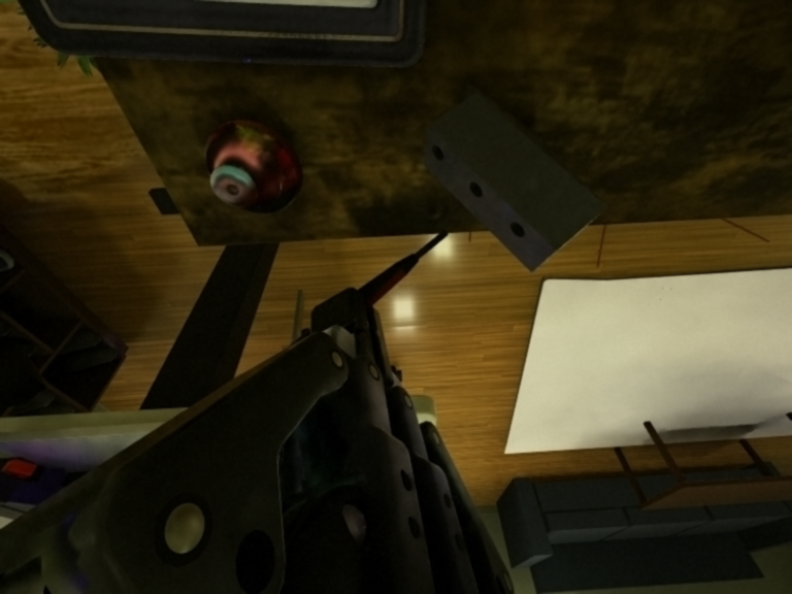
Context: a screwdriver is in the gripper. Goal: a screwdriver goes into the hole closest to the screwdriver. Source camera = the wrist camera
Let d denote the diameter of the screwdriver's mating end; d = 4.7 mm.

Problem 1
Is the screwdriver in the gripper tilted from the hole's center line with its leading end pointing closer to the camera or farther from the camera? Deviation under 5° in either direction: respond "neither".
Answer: closer

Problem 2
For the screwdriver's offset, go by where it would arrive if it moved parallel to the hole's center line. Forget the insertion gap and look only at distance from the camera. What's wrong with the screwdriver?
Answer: Too far from the camera.

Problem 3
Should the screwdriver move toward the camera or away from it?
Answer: toward
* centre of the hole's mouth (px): [475, 189]
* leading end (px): [446, 232]
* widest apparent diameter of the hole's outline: 18 px
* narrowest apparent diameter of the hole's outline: 9 px
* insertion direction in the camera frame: [0.77, -0.62, 0.16]
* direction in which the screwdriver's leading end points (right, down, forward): [0.77, -0.64, 0.03]

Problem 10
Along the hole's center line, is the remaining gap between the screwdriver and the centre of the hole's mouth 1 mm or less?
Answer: no
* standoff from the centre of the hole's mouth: 20.4 mm
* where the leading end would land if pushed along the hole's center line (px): [482, 204]
